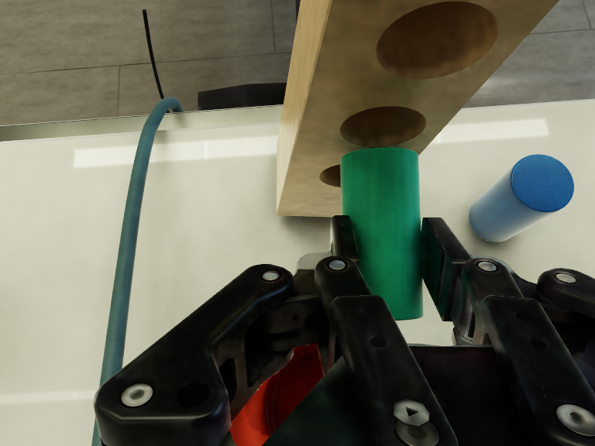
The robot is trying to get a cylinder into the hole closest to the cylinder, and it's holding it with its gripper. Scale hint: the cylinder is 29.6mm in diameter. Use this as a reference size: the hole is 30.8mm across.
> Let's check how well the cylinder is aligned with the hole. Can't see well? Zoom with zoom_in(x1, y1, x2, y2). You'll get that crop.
zoom_in(140, 30, 450, 340)
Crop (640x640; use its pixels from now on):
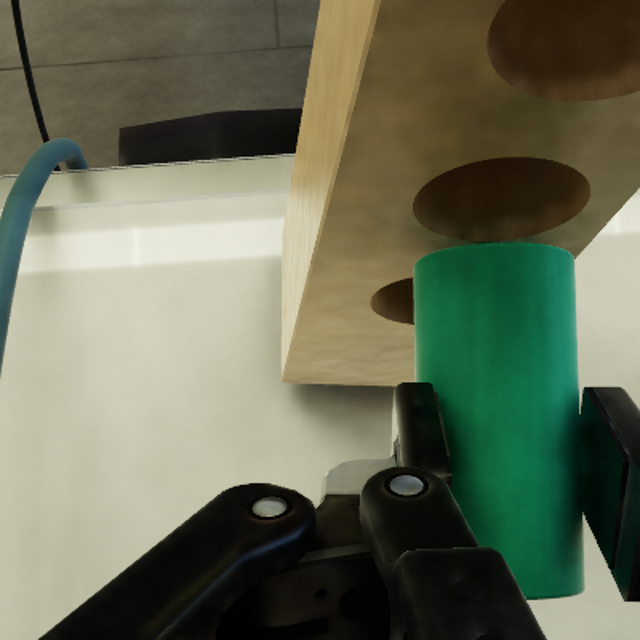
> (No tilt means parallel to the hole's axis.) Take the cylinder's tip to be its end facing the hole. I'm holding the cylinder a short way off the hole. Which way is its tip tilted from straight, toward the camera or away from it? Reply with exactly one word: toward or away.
toward
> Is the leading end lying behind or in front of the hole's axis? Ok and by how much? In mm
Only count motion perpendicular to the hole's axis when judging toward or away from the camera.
11.6 mm behind
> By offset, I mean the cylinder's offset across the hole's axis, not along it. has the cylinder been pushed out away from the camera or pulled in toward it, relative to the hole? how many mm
pushed out away from the camera, 11.6 mm
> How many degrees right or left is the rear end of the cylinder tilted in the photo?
2.0° left.
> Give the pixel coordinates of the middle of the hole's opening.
(500,203)
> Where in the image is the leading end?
(492,261)
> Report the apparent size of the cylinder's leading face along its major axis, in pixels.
162
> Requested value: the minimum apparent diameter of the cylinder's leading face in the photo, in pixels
37
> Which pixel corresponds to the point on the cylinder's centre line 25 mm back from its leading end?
(495,394)
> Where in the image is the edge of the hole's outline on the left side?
(413,211)
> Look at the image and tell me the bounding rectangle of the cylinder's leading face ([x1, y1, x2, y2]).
[413, 240, 574, 279]
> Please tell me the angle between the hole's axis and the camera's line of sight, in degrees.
62.6
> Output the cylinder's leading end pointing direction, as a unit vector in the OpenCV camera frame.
[-0.01, -1.00, 0.09]
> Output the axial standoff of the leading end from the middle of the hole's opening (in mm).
5.9
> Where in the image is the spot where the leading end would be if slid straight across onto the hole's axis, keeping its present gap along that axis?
(502,233)
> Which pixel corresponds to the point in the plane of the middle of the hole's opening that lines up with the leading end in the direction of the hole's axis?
(491,232)
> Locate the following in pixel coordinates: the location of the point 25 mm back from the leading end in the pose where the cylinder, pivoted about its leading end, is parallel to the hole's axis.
(500,389)
